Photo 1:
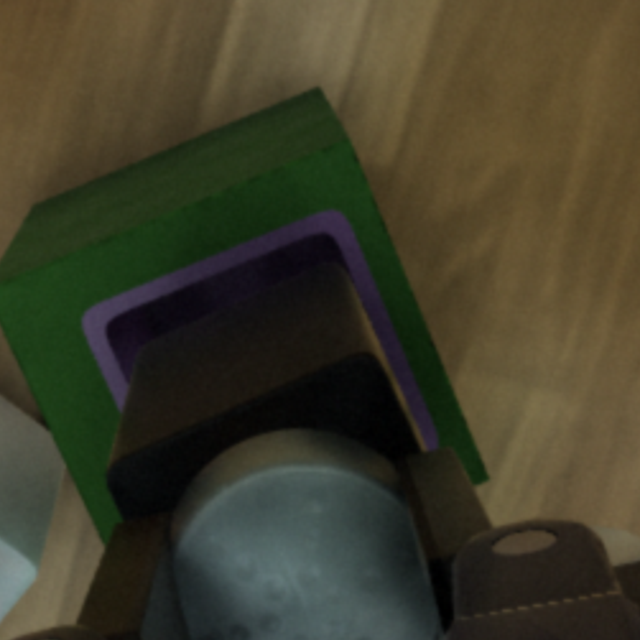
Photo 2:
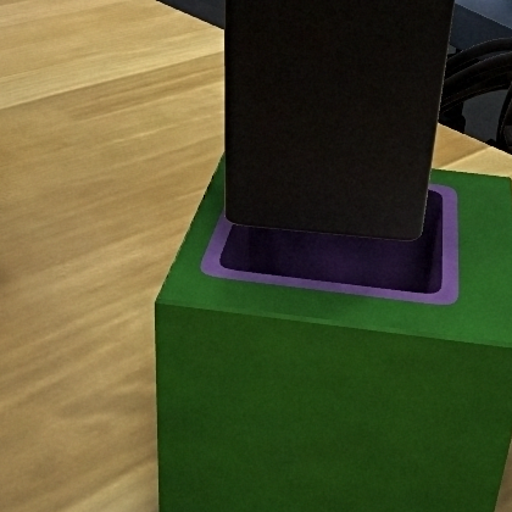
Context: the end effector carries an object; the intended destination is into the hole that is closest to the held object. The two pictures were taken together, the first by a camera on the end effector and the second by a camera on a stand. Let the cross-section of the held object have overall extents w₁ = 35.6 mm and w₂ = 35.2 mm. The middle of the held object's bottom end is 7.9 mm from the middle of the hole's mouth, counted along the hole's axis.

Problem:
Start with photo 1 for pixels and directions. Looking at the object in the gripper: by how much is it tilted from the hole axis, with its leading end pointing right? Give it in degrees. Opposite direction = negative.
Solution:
+1

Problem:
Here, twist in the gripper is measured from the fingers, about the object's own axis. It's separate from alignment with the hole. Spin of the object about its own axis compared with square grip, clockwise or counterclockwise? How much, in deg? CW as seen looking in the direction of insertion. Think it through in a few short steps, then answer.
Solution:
Across its leading end, its midline runs from (178, 446) to (384, 354)
Square in the fingers, that would run from (171, 426) to (391, 374)
So it's rolled about 11° counterclockwise
So: Counterclockwise, 11 degrees

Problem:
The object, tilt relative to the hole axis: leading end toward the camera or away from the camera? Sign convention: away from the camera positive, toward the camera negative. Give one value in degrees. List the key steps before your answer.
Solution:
Leading end at (281, 400)
50 mm back along its center line: (297, 539)
If it were straight, that would be at (303, 564)
The difference has a component of 25.3 px toward the camera
At about 7.85 px/mm, that's 25.3 / 7.85 = 3.2 mm
Its back end leans asin(3.2 / 50) = 4° that way, so its leading end points away from the camera
So: +4
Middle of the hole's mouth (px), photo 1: (262, 383)
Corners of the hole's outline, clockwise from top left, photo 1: (98, 322), (331, 226), (422, 443), (196, 534)
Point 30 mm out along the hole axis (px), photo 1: (270, 463)
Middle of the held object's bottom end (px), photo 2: (329, 187)
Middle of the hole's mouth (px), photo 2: (338, 226)
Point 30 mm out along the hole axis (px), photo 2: (352, 81)
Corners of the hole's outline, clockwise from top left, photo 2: (253, 169), (443, 191), (441, 295), (215, 268)
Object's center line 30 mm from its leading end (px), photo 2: (339, 39)
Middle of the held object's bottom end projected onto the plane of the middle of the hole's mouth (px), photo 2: (325, 223)
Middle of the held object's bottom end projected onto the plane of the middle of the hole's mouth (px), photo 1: (278, 381)
